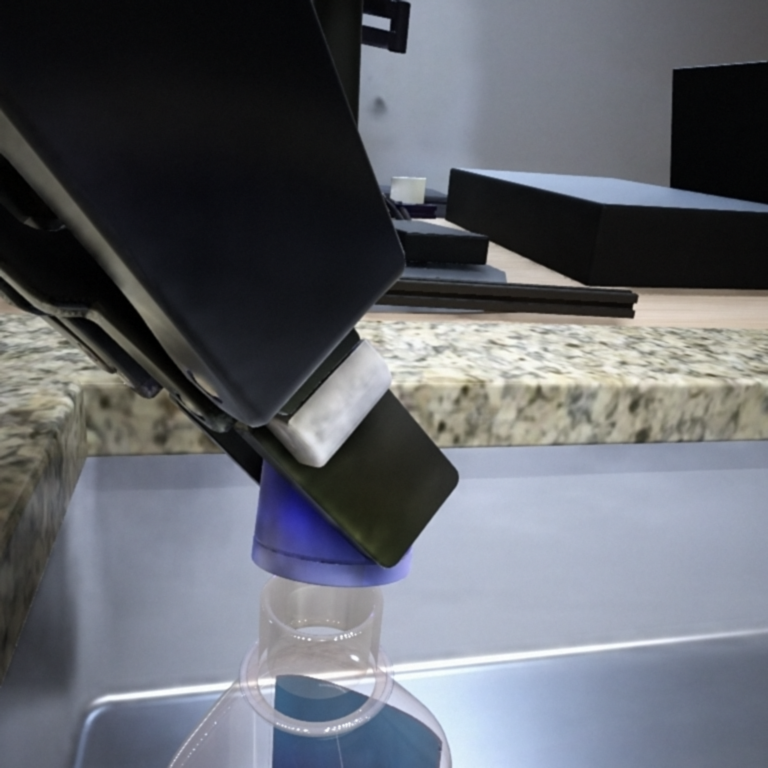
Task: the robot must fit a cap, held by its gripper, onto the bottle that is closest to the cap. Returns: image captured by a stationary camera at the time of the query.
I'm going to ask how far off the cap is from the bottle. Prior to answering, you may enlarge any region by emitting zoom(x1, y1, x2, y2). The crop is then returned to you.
zoom(210, 500, 460, 750)
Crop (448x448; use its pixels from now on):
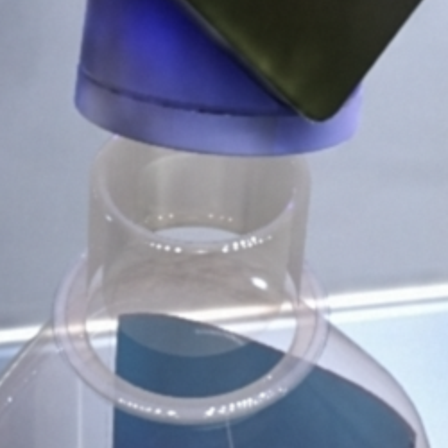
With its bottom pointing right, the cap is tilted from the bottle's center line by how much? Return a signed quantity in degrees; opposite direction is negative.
-2
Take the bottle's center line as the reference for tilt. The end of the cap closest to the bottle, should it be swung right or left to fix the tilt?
It should be swung right.
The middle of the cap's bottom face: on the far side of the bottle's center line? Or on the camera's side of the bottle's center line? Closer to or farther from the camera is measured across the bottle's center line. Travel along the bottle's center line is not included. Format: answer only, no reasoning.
camera's side
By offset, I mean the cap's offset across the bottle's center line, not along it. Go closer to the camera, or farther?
Farther.
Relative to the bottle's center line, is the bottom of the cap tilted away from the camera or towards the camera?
towards
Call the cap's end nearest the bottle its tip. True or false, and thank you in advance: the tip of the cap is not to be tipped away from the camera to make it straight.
False
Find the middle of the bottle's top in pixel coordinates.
(201, 174)
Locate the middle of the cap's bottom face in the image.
(217, 111)
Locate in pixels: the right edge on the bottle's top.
(311, 179)
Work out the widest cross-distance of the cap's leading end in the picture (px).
286 px
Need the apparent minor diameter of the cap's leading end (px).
80 px
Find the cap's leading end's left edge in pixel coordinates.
(74, 99)
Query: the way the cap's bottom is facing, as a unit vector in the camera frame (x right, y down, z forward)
[-0.11, 0.99, 0.01]
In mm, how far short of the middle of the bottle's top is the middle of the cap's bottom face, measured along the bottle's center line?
11.5 mm
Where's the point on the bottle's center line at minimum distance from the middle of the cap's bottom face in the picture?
(206, 89)
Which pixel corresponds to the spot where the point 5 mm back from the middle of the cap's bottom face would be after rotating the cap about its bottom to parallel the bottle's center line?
(220, 72)
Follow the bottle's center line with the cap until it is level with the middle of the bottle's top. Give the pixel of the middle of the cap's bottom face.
(211, 198)
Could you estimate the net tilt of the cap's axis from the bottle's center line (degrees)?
20°
